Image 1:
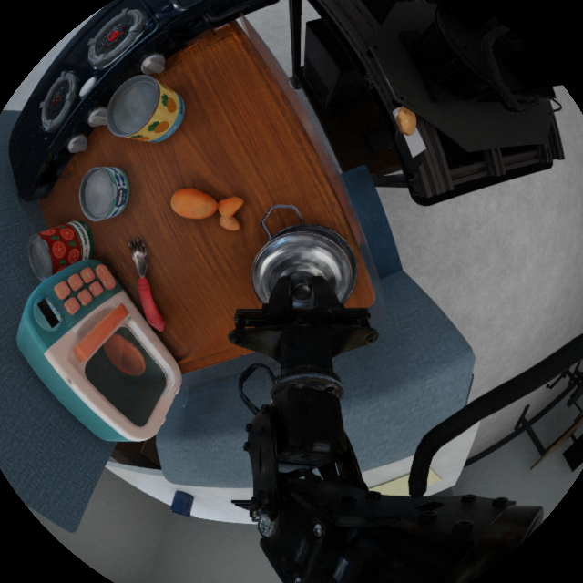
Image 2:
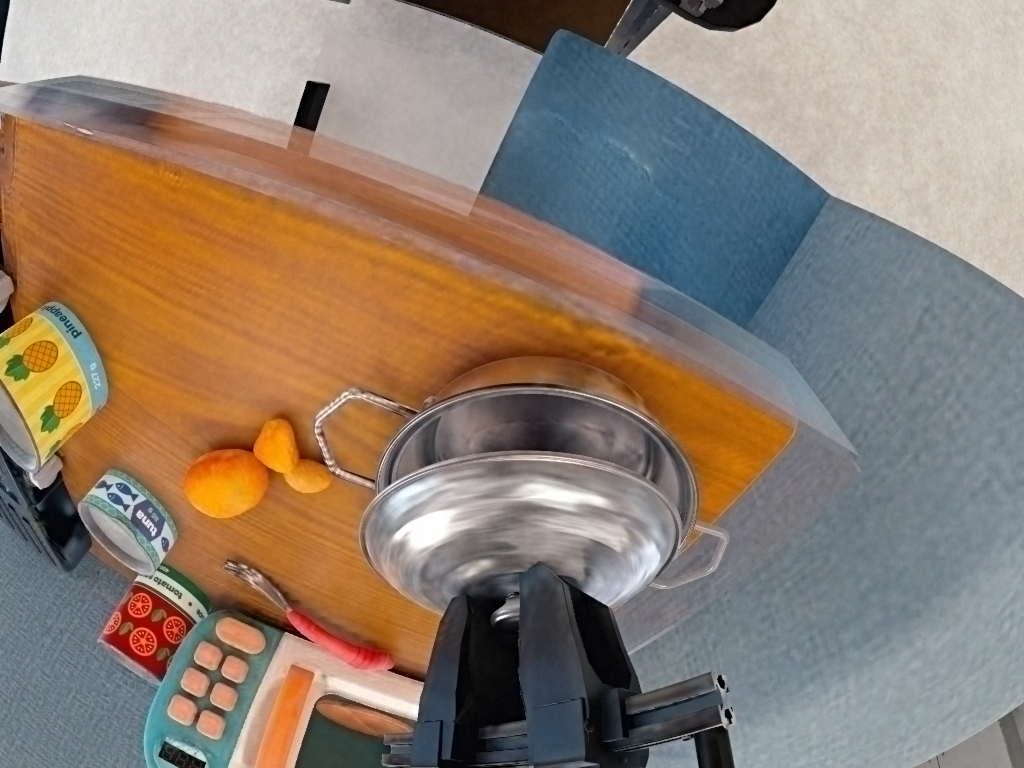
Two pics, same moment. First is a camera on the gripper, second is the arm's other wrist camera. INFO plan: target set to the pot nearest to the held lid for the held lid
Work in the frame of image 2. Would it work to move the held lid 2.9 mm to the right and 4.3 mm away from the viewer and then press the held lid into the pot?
No. That move goes the wrong way. Swing the held lid's back end 6 degrees to the left and 6 degrees toward the viewer, pivoting on its leading end. Move the held lid 2.9 mm to the right and 4.3 mm toward the viewer. Then push it straight in.

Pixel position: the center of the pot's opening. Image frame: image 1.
(307, 274)

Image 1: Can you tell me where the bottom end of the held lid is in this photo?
(302, 279)

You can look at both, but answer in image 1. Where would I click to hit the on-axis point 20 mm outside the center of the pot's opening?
(308, 282)

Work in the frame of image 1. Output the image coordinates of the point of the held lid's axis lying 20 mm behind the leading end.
(302, 290)

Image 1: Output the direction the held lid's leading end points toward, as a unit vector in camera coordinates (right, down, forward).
[0.03, -0.55, 0.84]

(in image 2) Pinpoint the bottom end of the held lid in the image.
(522, 553)

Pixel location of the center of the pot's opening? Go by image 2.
(534, 525)

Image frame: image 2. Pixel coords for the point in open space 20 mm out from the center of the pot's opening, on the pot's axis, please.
(529, 578)

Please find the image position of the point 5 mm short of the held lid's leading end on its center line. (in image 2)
(522, 568)

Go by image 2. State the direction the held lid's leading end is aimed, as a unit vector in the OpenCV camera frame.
[0.00, -0.62, 0.78]

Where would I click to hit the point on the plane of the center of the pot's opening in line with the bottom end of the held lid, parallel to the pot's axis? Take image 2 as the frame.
(524, 533)

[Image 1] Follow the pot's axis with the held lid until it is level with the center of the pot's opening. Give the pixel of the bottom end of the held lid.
(302, 276)

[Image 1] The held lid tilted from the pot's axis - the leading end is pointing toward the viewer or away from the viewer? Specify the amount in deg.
toward, 8 degrees

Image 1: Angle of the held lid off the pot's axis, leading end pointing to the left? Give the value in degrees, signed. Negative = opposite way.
-1

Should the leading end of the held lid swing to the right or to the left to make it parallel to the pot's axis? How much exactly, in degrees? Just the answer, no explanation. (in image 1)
left, 1 degree
